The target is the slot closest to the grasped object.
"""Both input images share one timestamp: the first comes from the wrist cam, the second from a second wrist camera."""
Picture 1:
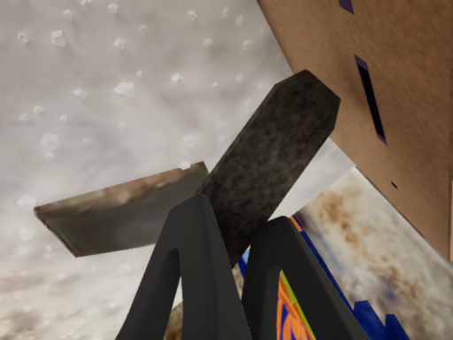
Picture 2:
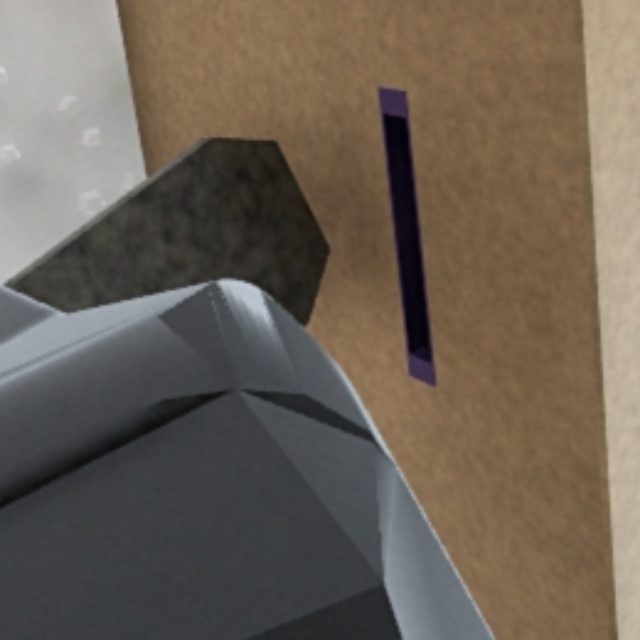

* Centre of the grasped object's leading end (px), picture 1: x=323, y=84
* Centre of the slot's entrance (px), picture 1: x=372, y=106
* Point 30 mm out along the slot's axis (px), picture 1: x=282, y=172
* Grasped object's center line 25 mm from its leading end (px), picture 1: x=272, y=155
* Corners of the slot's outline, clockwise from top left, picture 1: x=357, y=63, x=367, y=71, x=385, y=140, x=376, y=132
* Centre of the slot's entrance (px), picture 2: x=408, y=241
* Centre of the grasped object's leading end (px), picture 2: x=298, y=195
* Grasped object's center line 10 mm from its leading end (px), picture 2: x=246, y=241
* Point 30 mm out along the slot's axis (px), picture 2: x=194, y=325
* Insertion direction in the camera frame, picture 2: [0.88, -0.28, 0.38]
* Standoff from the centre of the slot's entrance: 5.8 mm
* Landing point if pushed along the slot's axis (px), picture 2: x=335, y=182
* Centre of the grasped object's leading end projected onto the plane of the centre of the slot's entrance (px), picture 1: x=340, y=71
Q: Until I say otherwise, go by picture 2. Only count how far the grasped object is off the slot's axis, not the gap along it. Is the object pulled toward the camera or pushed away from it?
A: pushed
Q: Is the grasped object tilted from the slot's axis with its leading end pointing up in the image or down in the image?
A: Up
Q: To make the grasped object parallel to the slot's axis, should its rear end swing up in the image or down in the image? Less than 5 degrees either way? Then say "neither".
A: Up
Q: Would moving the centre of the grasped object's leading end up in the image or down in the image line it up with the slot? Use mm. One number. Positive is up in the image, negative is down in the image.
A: -9.8
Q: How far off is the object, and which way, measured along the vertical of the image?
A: 9.8 mm toward the top
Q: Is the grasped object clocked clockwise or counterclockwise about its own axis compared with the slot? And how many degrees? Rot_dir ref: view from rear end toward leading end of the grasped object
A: 9 degrees counterclockwise
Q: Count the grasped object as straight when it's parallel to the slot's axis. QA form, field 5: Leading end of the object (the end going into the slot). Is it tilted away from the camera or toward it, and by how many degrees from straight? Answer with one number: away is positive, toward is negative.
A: 3°
